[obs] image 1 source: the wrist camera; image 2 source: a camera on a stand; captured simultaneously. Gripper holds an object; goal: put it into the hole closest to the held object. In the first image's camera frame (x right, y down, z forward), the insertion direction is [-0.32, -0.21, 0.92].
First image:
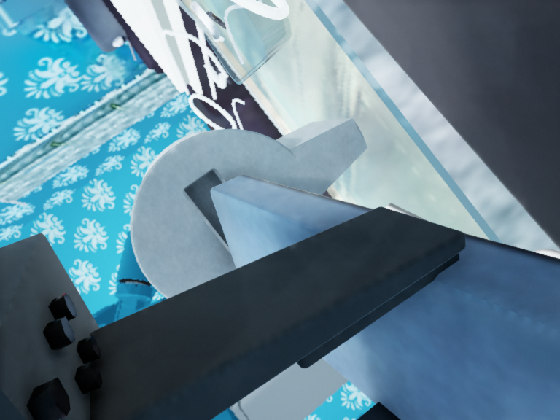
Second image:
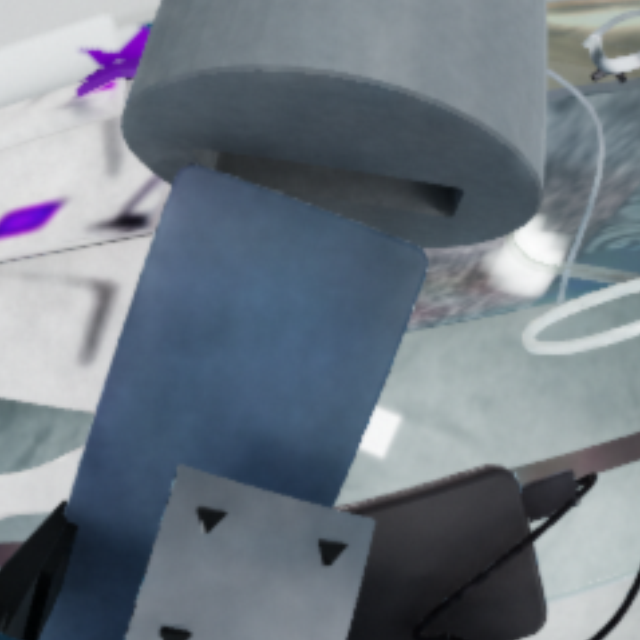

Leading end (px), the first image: [242, 235]
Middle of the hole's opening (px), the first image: [234, 227]
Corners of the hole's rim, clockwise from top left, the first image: [180, 190], [214, 166], [281, 258], [252, 281]
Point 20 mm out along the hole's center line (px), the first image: [242, 237]
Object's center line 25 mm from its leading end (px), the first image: [267, 249]
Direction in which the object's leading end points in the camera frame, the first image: [-0.56, -0.21, 0.80]
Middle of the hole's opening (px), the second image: [327, 182]
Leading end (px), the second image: [306, 205]
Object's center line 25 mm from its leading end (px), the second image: [272, 301]
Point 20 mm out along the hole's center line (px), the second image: [312, 260]
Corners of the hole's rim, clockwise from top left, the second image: [191, 148], [465, 189], [452, 218], [210, 180]
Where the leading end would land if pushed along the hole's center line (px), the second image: [311, 181]
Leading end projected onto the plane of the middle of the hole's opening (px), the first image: [239, 231]
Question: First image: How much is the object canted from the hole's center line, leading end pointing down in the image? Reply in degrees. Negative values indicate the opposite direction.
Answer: -2
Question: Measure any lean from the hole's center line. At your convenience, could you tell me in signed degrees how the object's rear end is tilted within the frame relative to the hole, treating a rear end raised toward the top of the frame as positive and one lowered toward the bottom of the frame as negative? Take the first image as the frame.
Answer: -2°
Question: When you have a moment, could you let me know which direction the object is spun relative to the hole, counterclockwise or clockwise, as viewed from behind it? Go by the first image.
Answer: Clockwise
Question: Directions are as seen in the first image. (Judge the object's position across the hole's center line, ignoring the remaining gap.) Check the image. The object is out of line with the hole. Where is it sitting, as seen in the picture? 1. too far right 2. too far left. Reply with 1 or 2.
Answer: 1
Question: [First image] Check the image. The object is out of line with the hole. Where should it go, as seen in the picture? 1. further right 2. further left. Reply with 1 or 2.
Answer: 2
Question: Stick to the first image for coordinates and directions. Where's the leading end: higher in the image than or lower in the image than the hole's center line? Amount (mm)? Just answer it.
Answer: 3 mm lower
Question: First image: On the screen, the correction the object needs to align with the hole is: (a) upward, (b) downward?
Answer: (a) upward
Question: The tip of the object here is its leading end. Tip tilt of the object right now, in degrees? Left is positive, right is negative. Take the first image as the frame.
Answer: +15°
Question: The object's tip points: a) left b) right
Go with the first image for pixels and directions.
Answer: a
